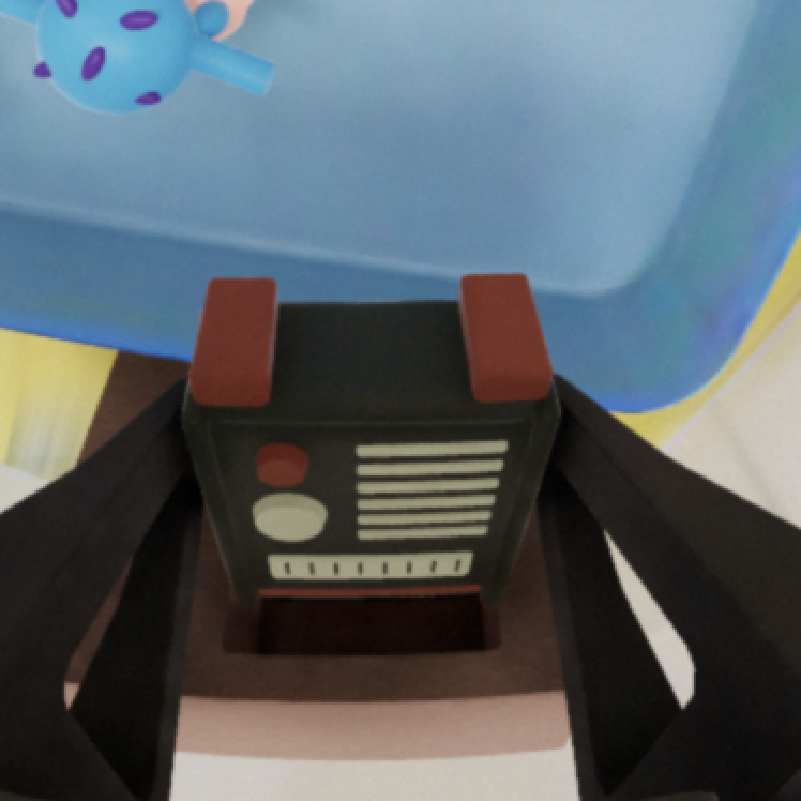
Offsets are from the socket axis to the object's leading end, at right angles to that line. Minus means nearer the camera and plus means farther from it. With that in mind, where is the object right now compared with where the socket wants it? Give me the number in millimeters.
+5.5 mm
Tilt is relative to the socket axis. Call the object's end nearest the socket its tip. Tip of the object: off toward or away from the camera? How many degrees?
Away, 4°
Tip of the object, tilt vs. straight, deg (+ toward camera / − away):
-4°
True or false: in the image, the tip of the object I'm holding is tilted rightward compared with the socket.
False
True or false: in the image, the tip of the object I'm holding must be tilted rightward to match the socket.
True
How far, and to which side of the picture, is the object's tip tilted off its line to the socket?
3° to the left
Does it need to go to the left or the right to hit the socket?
left
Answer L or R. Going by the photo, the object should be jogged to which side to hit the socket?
L
